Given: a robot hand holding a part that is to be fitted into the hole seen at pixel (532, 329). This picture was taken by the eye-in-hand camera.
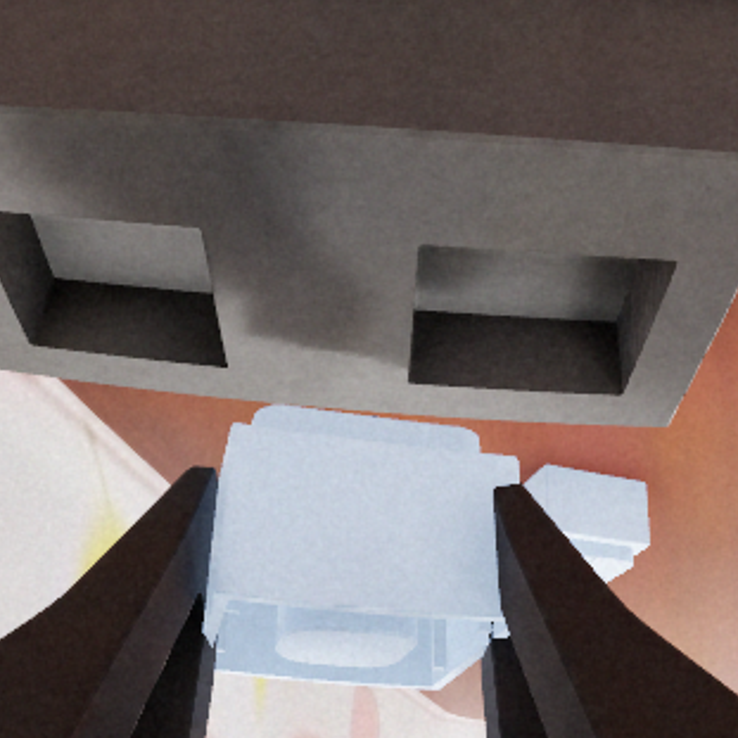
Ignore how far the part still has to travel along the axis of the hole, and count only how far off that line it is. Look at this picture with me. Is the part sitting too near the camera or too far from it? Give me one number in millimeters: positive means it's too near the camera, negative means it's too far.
+4.5 mm
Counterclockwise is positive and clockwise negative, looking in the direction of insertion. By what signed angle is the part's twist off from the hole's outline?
-13°
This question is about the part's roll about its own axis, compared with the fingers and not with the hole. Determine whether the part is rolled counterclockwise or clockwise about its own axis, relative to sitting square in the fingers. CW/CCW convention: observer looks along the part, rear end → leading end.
Clockwise
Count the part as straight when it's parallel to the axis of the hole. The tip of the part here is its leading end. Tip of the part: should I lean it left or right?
Right.
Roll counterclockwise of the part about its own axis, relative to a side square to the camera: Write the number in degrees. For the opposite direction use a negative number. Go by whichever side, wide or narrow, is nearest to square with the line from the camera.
-12
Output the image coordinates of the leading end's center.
(349, 465)
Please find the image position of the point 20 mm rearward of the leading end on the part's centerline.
(345, 618)
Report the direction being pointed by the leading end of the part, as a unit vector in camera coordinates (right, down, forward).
[0.02, -0.71, 0.71]
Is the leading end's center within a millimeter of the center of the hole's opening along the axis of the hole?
No
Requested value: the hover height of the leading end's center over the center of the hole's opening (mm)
25.0 mm
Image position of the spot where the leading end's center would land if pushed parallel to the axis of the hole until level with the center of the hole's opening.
(367, 304)
